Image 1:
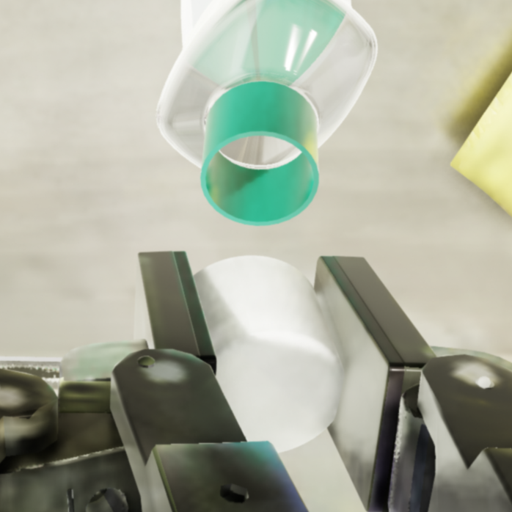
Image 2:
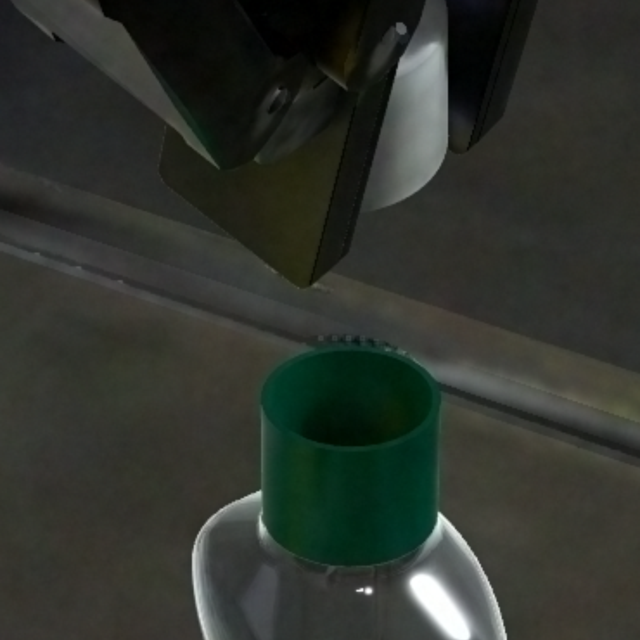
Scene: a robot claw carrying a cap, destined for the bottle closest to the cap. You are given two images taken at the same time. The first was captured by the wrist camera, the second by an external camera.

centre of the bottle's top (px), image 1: [259, 180]
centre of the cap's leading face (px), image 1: [242, 317]
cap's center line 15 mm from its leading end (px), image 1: [260, 381]
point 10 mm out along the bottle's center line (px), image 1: [257, 215]
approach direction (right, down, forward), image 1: [0.17, -0.63, 0.76]
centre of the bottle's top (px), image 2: [350, 397]
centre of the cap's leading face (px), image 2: [341, 139]
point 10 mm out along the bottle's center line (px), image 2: [351, 324]
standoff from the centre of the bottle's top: 32 mm
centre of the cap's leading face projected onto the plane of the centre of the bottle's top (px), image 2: [339, 382]
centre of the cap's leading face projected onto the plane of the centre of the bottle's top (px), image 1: [248, 192]

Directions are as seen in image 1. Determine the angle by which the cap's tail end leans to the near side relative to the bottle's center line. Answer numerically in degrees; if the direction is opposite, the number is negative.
5.7

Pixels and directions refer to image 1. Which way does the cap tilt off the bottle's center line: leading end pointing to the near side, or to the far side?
far side

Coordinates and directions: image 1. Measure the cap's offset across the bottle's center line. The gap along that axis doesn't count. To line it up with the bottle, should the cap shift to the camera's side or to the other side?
the camera's side

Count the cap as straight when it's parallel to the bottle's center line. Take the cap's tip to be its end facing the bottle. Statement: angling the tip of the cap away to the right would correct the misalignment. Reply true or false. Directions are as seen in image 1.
true

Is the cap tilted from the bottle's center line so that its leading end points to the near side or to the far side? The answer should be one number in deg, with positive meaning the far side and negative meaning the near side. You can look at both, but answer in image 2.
12.4

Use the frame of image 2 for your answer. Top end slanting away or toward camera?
toward
